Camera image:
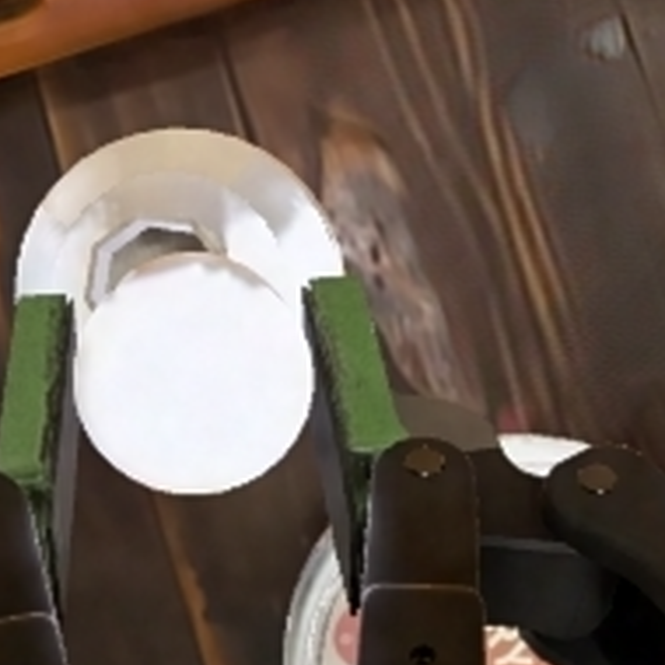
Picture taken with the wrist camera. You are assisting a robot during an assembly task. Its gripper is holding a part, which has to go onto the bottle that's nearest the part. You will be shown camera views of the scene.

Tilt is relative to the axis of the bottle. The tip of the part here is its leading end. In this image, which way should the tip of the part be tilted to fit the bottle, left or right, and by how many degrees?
Right, 3 degrees

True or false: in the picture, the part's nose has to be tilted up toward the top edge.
False

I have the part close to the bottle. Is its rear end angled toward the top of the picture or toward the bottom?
Bottom

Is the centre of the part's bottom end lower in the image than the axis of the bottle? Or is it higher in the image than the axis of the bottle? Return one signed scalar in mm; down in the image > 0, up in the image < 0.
12.4

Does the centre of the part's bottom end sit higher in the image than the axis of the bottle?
no
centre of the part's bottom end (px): (193, 357)
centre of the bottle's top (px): (155, 283)
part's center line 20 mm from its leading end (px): (192, 382)
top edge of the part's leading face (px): (193, 251)
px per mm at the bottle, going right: 5.4

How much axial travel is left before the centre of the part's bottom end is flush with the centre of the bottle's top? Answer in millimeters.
Can't tell exactly when looking along the axis: about 16 to 36 mm. A look from the side would help.
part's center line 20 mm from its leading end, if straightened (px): (185, 363)
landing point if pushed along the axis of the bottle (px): (203, 350)
